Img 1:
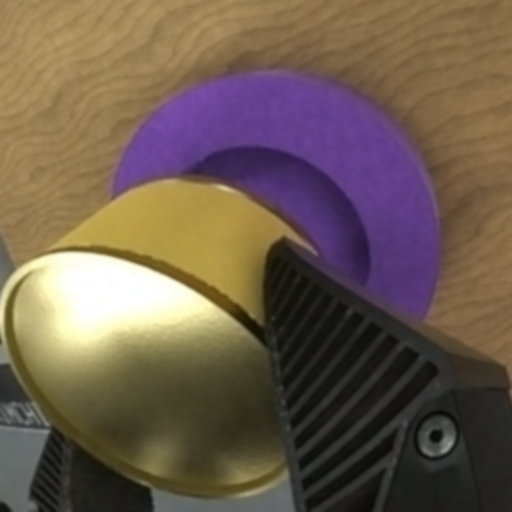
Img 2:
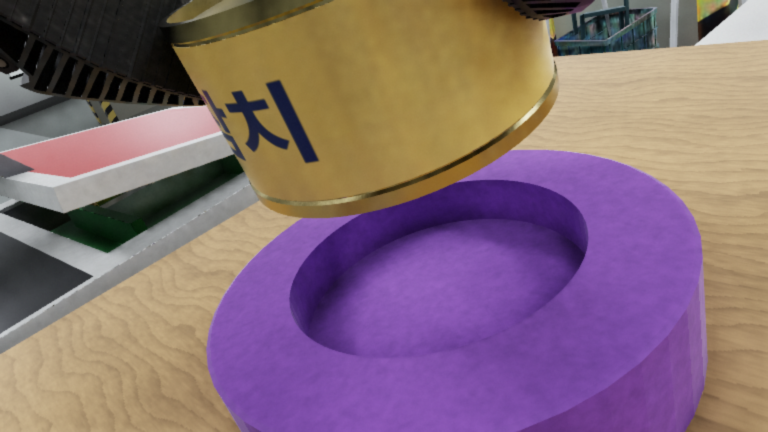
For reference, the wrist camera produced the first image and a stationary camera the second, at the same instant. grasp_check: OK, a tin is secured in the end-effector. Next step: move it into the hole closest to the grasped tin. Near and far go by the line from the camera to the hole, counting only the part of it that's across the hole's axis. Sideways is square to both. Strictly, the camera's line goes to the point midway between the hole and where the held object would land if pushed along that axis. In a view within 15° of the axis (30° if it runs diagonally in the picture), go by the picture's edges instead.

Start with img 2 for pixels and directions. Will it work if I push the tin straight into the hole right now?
Not yet. Swing the tin's rear end 4 deg to the right and 6 deg further from the camera, pivoting on its leading end. Move the tin 1.6 mm to the left and 3.4 mm nearer to the camera. Then push it straight in.
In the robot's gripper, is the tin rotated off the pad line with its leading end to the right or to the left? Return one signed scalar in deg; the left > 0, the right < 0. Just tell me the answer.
0
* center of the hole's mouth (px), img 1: (255, 258)
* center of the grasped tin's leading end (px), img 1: (202, 300)
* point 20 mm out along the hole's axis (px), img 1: (232, 286)
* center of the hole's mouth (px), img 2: (430, 250)
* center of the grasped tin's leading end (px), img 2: (397, 121)
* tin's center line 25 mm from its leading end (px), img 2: (358, 19)
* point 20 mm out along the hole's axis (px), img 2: (409, 182)
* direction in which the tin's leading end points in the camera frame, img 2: [0.35, 0.79, 0.51]
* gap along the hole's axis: 34.5 mm
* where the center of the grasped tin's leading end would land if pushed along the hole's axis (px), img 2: (434, 242)
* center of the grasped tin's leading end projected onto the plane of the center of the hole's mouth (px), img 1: (247, 250)
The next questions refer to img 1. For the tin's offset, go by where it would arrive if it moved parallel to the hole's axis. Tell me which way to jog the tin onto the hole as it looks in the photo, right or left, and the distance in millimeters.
Right, 3.8 millimeters
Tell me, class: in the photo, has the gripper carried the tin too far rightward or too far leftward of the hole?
It has carried it too far leftward.
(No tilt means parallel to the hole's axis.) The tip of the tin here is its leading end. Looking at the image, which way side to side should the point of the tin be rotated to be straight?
Right
